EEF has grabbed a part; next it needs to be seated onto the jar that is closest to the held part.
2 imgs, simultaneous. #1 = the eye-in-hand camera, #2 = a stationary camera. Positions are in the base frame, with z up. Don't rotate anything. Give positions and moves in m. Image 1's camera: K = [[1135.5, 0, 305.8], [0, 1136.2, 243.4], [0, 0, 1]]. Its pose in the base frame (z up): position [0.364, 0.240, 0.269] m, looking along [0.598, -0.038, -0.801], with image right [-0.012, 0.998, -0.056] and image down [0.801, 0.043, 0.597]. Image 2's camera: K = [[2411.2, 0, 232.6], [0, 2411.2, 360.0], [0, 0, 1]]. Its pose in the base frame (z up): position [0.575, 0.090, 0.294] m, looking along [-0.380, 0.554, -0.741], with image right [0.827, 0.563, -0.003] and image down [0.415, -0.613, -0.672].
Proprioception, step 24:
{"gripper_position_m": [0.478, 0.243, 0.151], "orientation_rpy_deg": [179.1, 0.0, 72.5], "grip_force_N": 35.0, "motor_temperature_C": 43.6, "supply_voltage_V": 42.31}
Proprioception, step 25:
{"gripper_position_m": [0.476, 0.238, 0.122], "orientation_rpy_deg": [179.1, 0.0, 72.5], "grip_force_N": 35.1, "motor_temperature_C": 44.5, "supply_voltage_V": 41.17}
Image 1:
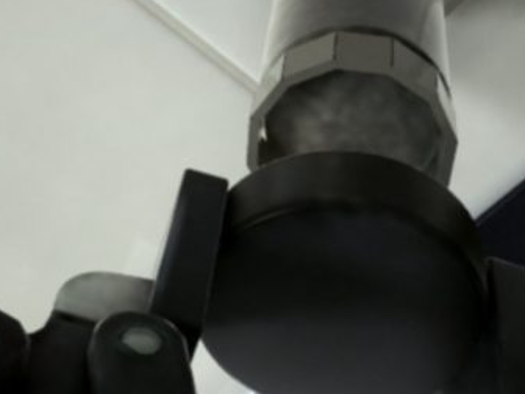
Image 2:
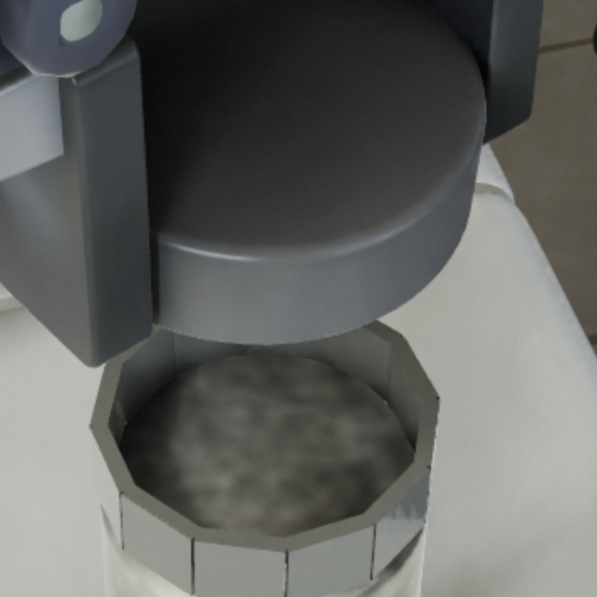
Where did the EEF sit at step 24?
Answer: [0.478, 0.243, 0.151]
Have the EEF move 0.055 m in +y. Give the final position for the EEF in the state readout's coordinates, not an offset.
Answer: [0.476, 0.293, 0.122]
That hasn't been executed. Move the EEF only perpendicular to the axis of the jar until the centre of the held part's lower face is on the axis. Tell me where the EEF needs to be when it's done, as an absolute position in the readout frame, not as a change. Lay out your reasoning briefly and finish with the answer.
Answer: Now at [0.476, 0.238, 0.122]
Move by [0.002, 0.001, 0.000]
x: 0.476 + 0.002 = 0.478
y: 0.238 + 0.001 = 0.239
z: 0.122 + 0.000 = 0.122
Final answer: [0.478, 0.239, 0.122]
